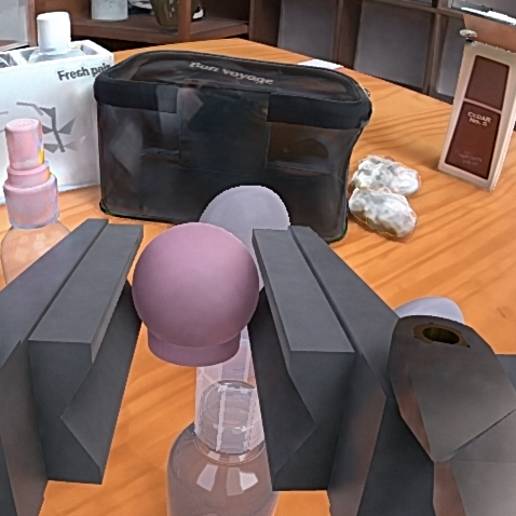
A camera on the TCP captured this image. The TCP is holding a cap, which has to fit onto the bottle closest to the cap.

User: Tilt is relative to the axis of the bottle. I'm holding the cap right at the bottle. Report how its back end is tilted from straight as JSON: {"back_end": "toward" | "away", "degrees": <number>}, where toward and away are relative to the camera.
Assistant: {"back_end": "away", "degrees": 13.1}

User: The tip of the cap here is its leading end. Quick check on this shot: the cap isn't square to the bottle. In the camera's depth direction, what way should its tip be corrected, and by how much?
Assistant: Away from the camera, 13.1°

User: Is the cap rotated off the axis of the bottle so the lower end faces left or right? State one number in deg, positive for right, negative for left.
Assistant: 0.8
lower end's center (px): (193, 343)
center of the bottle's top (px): (237, 363)
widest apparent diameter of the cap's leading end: 92 px
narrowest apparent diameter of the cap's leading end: 45 px
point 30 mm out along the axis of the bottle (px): (250, 244)
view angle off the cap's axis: 61.1 degrees
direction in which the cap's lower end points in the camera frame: [-0.04, 0.90, 0.43]
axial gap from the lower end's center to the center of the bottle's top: 5.3 mm
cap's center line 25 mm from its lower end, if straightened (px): (197, 241)
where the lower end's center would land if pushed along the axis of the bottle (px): (192, 362)
